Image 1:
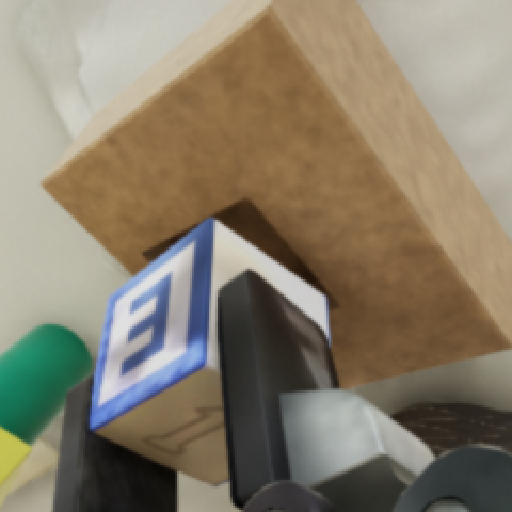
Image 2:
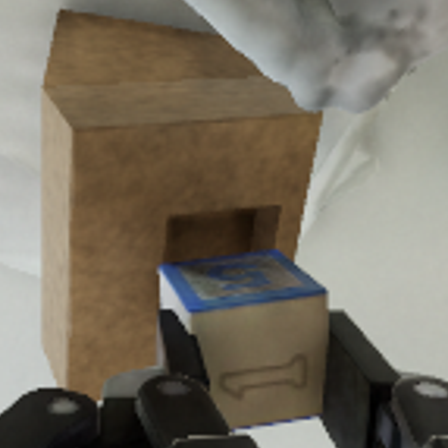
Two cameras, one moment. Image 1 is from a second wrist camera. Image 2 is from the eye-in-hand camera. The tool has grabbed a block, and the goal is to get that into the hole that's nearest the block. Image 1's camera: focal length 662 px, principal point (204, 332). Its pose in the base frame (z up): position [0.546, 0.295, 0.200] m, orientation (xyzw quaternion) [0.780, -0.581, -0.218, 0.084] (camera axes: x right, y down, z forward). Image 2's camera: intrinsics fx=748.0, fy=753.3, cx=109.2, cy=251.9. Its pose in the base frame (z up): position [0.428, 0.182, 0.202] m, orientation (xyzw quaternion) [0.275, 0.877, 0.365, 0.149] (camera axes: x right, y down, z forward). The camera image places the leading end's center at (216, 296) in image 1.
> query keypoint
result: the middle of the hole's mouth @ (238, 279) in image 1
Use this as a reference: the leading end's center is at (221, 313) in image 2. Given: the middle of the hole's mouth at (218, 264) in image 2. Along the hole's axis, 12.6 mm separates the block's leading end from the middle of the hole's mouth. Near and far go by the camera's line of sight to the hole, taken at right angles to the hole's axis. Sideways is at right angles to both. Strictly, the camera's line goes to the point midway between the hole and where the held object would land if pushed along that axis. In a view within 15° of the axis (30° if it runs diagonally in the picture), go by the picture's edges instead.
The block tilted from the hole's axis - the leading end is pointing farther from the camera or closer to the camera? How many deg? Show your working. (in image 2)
If it were straight, the block would be seen about 43° from end-on
It's seen about 27° from end-on
Its tail end leans 43 - 27 = 16° closer to the camera, so its leading end points farther from the camera
Final answer: 16 degrees farther
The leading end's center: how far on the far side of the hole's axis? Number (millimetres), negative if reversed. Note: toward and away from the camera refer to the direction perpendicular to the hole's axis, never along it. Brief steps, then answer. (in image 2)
Image 2: leading end at (221, 313), hole at (218, 264)
Image 1: leading end at (216, 296), hole at (238, 279)
Let g be the gap along the axis, d the offset away from image 2's camera, and s the offset to the right in image 2
s ≈ -7.1 mm
In image 2 it looks 9.6 mm out along the axis: 0.65 g + 0.76 d + 0.02 s = 9.6
In image 1 it looks -2.6 mm across the axis (right is positive): -1.0 d + 0.08 s = -2.6
Solving: g = 12.6 mm, d = 2.0 mm
Final answer: +2.0
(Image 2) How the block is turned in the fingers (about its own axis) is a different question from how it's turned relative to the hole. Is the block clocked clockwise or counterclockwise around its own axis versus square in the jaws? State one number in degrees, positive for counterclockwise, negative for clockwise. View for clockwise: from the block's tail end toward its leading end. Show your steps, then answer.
Across its leading end, its midline runs from (162, 321) to (278, 304)
Square in the fingers, that would run from (162, 315) to (278, 310)
So it's rolled about 6° counterclockwise
Final answer: +6
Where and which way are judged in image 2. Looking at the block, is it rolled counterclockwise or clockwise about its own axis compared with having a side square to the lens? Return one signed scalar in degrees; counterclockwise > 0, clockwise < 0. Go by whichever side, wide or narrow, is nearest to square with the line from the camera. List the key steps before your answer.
Across its leading end, its midline runs from (162, 321) to (278, 304)
Square to the camera, that would run from (173, 349) to (269, 275)
So it's rolled about 32° clockwise
Final answer: -32
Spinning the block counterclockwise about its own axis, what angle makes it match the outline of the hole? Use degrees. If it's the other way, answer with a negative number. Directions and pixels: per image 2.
-5
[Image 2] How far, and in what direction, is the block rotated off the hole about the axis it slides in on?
5 degrees counterclockwise
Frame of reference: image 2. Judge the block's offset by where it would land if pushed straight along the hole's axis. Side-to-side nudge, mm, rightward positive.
7.1 mm
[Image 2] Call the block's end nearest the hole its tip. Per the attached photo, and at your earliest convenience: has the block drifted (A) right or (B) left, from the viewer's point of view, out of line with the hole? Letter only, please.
B
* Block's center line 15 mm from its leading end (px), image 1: (213, 360)
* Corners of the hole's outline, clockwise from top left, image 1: (140, 253), (247, 196), (341, 306), (231, 344)
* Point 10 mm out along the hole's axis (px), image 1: (224, 313)
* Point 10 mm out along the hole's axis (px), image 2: (235, 284)
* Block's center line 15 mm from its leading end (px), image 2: (239, 337)
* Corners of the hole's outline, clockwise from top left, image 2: (167, 216), (282, 204), (263, 307), (157, 322)
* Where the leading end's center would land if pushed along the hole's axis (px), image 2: (200, 286)
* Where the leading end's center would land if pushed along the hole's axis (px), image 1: (235, 253)
